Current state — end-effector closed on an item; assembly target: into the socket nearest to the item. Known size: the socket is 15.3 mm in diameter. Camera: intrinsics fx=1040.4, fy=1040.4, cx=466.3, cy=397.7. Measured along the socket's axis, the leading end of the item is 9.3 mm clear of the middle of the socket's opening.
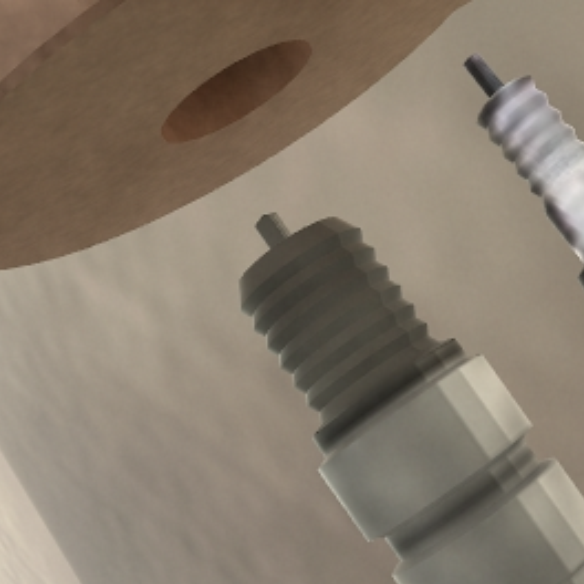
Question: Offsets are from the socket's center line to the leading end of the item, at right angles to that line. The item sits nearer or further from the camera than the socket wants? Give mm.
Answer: Further, 4.2 mm.
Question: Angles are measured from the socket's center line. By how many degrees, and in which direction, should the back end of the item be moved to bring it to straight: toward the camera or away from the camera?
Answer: 5°, away from the camera
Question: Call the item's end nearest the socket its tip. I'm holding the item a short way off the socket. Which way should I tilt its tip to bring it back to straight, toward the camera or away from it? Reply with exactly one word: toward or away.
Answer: toward
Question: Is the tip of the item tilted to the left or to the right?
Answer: The tip is tilted to the left.
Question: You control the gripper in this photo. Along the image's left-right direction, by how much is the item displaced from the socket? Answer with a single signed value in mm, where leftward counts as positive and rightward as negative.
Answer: +4.1 mm
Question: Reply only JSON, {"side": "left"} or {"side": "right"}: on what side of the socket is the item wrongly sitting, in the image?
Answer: {"side": "left"}
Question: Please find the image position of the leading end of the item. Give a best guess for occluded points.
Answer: (262, 215)
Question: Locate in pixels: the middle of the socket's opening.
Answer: (237, 93)
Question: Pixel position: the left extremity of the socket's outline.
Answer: (162, 140)
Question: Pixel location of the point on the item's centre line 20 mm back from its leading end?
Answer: (388, 393)
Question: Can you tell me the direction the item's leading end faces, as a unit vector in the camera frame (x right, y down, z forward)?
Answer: [-0.58, -0.82, 0.00]
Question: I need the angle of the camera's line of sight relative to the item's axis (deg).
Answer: 75°
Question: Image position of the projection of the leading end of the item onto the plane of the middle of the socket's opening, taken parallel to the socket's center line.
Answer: (205, 128)
